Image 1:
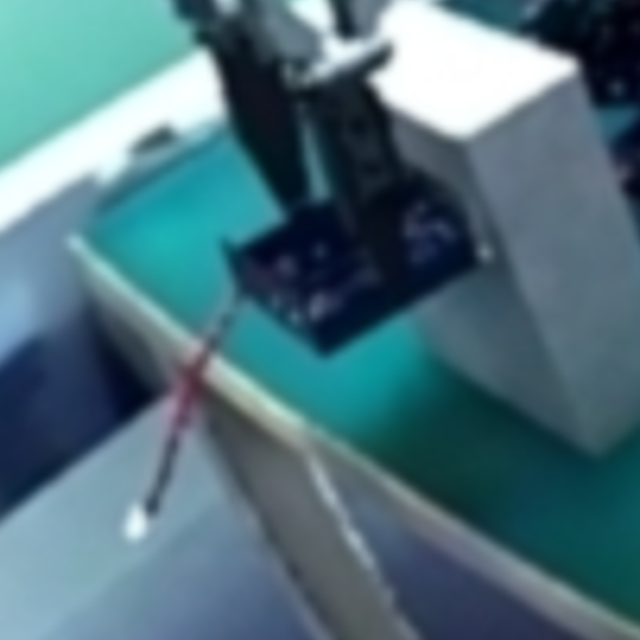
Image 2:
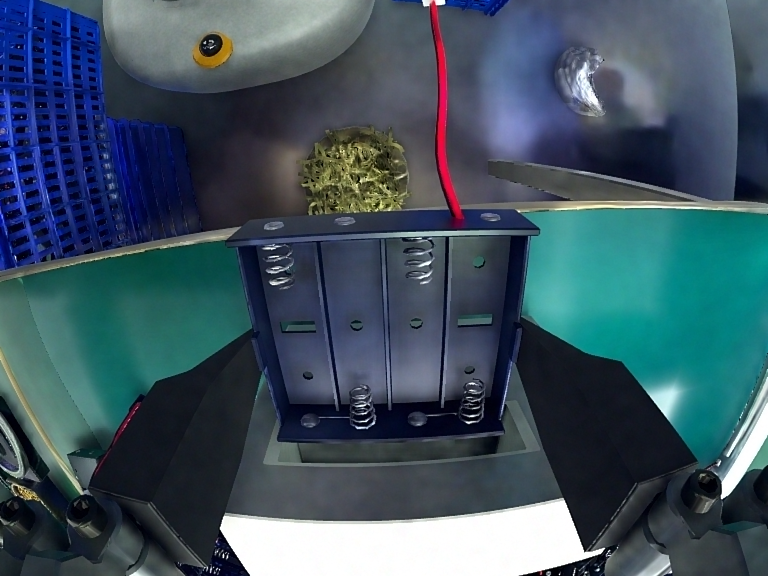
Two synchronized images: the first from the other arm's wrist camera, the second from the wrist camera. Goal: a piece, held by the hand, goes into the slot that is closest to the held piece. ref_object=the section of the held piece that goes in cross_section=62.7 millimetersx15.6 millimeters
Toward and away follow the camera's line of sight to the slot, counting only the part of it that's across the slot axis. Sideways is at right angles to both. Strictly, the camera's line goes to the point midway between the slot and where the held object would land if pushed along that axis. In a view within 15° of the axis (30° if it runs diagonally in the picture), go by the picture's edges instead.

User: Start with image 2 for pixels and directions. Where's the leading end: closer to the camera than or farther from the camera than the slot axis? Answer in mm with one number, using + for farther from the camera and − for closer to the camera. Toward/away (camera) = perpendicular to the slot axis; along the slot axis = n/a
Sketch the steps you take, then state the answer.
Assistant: Image 2: leading end at (390,424), slot at (401,435)
Image 1: leading end at (424,209), slot at (422,195)
Let g be the gap along the axis, d the offset away from image 2's camera, and s the offset to the right in image 2
s ≈ -3.2 mm
In image 2 it looks 3.0 mm out along the axis: 0.72 g + 0.7 d + 0.01 s = 3.0
In image 1 it looks 3.3 mm across the axis (down is positive): 0.89 d - 0.45 s = 3.3
Solving: g = 2.2 mm, d = 2.1 mm
Answer: +2.1
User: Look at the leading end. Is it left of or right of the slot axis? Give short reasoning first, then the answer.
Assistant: Leading end at (390,424), slot at (401,435)
Gap along the axis ≈ 2.3 mm
Pushed straight in, it lands at (390,430)
Its miss has a component of 11.2 px left
Scale that way ≈ 3.51 px/mm
Offset = 11.2 / 3.51 = 3.2 mm
Answer: left
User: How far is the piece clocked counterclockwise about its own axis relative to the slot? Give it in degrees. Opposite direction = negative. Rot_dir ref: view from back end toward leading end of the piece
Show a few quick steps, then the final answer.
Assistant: Across its leading end, its midline runs from (283,424) to (498,417)
Matched to the slot, that would run from (282,426) to (497,415)
So it's rolled about 1° clockwise
Answer: -1
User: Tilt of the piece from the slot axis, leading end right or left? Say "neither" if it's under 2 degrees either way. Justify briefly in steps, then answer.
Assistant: Leading end at (390,424)
50 mm back along its center line: (383,258)
If it were straight, that would be at (385,253)
The difference has a component of 2.3 px left
At about 4.6 px/mm, that's 2.3 / 4.6 = 0.5 mm
Its back end leans asin(0.5 / 50) = 1° that way, so its leading end points right
Answer: neither
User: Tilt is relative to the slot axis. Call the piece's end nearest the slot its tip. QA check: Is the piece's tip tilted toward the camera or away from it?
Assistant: The tip is tilted 4° away from the camera.
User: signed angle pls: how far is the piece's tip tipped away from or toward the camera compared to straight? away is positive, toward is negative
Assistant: +4°
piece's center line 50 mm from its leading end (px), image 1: (290,284)
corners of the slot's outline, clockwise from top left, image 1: (363,136), (462,191), (489,258), (387,199)
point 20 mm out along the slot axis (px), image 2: (401,378)
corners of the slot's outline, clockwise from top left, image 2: (290,413), (506,403), (527,449), (277,461)
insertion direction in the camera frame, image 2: [0.03, 0.93, 0.37]
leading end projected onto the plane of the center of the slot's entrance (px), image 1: (430,205)
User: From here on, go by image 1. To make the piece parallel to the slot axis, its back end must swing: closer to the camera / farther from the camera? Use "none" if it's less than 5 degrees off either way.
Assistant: none
